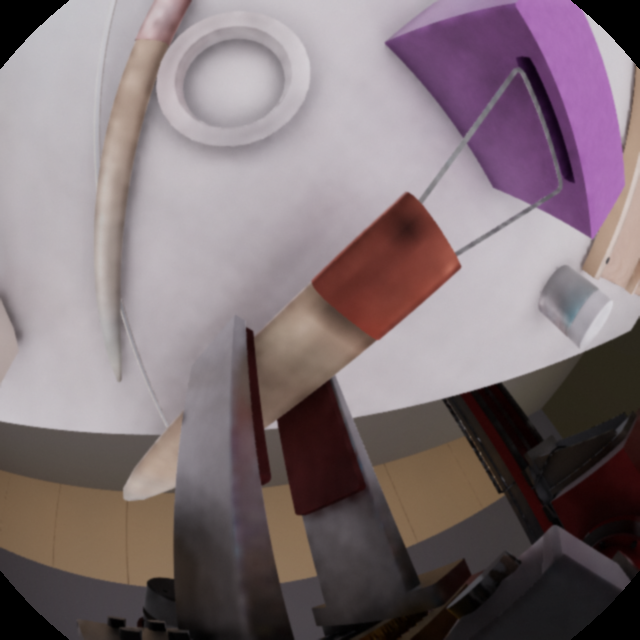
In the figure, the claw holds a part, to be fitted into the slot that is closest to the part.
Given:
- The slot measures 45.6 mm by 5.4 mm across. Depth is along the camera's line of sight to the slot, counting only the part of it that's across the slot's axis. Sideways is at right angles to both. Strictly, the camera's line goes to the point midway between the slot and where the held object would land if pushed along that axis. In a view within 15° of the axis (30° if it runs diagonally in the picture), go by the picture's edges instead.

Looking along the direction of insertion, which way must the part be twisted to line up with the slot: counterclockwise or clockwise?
clockwise
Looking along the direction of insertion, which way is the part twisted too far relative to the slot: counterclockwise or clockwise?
counterclockwise
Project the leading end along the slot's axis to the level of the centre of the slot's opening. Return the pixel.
(551, 126)
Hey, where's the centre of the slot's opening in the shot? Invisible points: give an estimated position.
(552, 126)
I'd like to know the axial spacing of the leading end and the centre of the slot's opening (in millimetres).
2.8 mm
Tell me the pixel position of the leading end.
(547, 131)
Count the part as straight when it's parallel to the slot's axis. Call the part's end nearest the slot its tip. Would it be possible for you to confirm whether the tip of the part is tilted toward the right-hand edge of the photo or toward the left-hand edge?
It is tilted toward the right-hand edge.
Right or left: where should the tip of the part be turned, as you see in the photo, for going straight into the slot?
left
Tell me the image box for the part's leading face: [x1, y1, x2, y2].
[520, 65, 562, 186]
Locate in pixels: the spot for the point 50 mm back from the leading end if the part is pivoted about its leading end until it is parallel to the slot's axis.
(447, 254)
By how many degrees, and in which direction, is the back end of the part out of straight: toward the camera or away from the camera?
3.5°, toward the camera
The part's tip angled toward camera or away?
away
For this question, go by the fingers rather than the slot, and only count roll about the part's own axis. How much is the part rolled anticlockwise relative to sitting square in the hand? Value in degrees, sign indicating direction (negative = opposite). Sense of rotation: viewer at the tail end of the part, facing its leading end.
1.5
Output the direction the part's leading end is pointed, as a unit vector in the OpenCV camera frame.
[0.70, -0.64, -0.31]
